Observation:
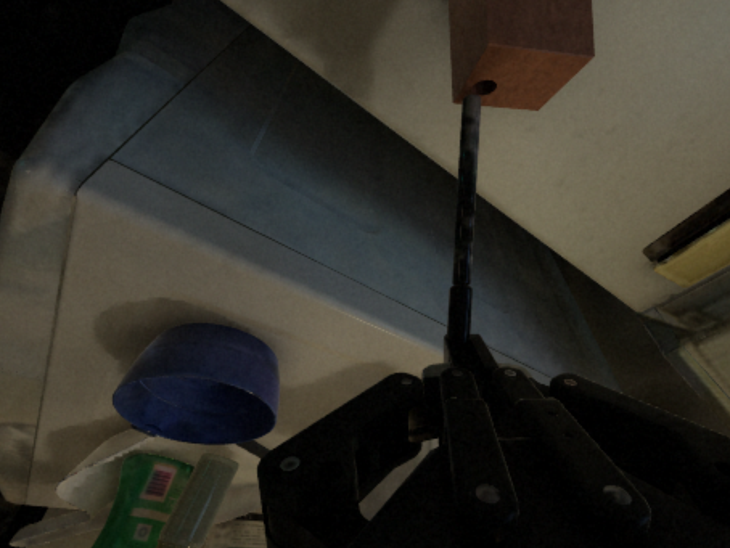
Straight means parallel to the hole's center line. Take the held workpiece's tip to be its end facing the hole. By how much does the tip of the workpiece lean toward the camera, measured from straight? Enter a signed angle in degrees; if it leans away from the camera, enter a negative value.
3°

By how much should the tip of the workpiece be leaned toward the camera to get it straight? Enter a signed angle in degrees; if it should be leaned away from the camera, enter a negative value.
-3°

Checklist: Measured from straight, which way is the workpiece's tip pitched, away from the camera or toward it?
The tip is pitched 3° toward the camera.

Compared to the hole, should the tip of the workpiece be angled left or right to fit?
Left.

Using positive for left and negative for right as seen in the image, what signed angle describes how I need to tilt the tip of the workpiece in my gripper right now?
6°

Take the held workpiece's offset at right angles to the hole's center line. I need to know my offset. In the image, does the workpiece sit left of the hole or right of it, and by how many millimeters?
Left of it, 5.3 mm

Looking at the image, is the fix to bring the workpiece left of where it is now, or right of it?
The fix is to bring it right.
